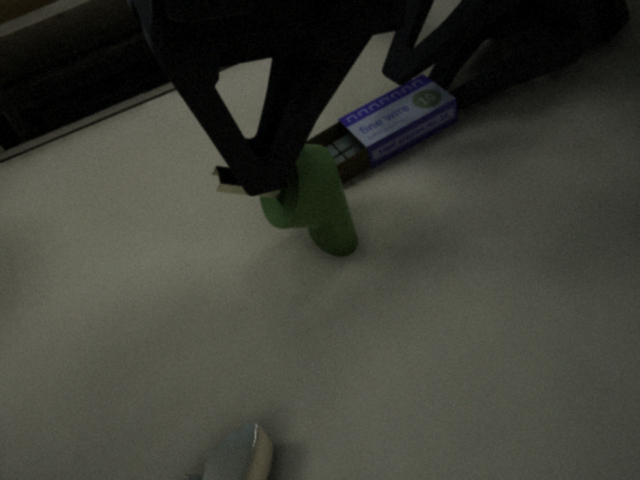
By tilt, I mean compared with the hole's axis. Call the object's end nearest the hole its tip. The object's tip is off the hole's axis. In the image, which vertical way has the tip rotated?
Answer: Down
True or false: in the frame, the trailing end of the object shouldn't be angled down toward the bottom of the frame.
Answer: False
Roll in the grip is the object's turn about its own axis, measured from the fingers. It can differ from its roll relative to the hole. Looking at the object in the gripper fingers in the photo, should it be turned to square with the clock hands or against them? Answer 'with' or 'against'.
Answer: against
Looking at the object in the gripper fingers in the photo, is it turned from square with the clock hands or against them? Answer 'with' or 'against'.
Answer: with
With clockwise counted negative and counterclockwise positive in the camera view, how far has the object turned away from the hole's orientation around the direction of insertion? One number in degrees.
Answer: -17°
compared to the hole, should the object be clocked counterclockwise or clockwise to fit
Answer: counterclockwise
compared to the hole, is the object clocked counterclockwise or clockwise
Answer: clockwise
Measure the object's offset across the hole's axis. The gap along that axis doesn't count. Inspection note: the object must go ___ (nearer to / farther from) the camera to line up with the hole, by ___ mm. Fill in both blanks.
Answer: Farther from, 3 mm
